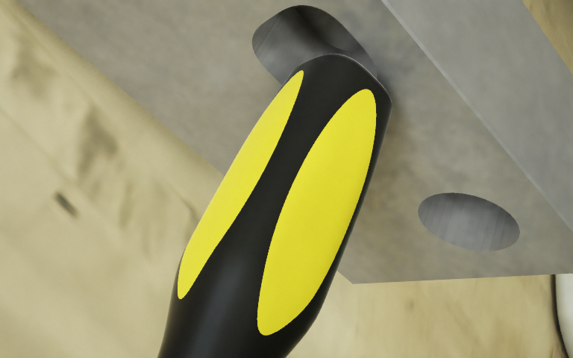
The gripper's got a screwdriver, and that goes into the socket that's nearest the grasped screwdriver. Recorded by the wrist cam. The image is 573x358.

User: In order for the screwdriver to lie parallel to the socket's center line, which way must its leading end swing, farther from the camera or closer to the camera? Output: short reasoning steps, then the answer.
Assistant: If it were straight, the screwdriver would be seen about 49° from end-on
It's seen about 54° from end-on
Its back end leans 54 - 49 = 5° farther from the camera, so its leading end points closer to the camera
Answer: farther
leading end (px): [345, 82]
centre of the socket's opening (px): [312, 60]
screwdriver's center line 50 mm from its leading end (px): [254, 272]
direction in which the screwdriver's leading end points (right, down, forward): [0.40, -0.82, 0.41]
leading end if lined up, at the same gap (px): [309, 65]
